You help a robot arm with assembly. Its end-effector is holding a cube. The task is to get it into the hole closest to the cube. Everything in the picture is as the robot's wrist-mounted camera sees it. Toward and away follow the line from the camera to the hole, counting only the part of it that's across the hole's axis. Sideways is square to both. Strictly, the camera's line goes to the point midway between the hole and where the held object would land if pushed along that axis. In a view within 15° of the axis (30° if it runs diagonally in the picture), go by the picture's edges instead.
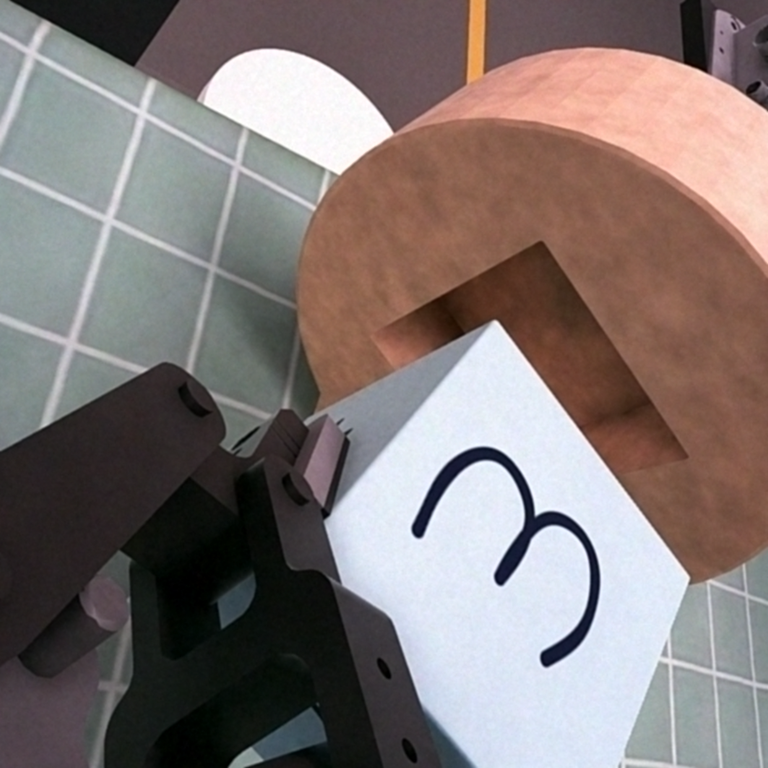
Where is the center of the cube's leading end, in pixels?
[479, 488]

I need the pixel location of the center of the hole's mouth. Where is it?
[515, 391]

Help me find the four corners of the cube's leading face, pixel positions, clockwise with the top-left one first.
[307, 417], [496, 317], [692, 577], [466, 609]

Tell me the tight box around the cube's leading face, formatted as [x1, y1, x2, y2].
[307, 317, 692, 609]

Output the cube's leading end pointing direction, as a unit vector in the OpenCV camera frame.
[0.52, -0.56, 0.64]

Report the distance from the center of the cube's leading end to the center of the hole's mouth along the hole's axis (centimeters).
4.71

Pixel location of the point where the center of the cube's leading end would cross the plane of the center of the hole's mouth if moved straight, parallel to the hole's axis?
[556, 378]

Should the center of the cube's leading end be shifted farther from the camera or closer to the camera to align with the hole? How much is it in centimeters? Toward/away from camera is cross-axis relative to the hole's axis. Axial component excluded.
1.29 cm farther

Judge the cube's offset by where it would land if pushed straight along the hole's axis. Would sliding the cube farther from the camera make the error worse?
No

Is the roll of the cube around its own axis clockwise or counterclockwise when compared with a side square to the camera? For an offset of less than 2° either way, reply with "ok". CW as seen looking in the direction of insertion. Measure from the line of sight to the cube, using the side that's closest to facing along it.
clockwise

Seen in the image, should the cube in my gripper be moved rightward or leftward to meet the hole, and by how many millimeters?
Leftward, 7.0 mm

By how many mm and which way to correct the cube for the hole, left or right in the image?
7.0 mm left

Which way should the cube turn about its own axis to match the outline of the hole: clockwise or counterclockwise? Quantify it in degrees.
2° clockwise

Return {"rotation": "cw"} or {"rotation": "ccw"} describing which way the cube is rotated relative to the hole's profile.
{"rotation": "ccw"}

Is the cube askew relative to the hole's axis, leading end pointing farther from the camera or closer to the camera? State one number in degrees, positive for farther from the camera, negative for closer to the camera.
0

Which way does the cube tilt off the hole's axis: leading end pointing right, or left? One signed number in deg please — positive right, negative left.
0
